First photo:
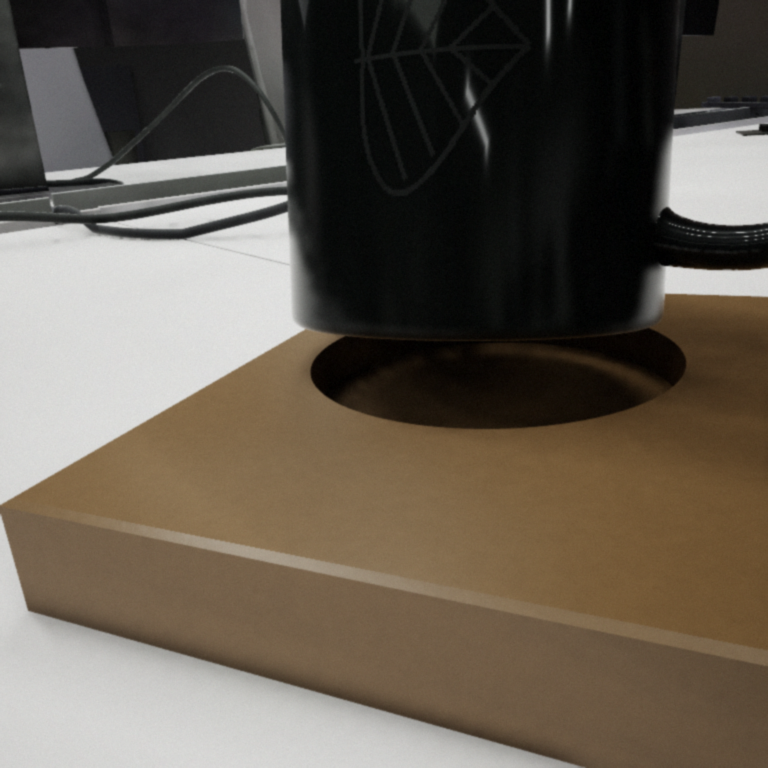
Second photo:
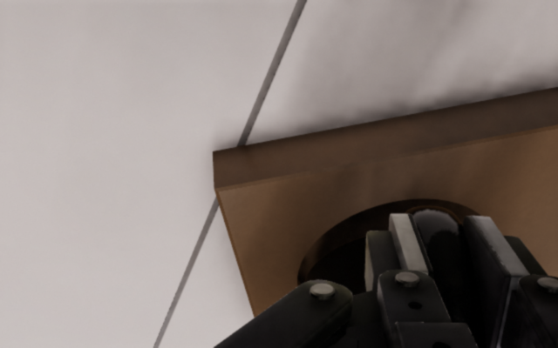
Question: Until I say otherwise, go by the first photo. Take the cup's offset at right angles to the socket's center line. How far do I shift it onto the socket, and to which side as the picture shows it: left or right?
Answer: 4.1 mm to the right

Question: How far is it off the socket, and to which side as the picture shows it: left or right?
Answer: 4.1 mm to the left

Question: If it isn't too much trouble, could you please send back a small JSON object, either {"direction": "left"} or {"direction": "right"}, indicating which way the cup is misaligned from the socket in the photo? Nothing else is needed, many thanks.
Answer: {"direction": "left"}

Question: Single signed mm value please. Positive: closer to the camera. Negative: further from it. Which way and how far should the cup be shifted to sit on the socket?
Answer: 1.0

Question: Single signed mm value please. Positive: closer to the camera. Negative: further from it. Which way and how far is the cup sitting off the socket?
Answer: -1.0

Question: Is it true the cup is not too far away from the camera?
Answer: No

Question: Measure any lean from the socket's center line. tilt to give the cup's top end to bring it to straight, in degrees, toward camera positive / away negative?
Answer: +11°

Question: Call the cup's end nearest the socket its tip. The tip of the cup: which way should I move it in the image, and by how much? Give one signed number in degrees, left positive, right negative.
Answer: -2°
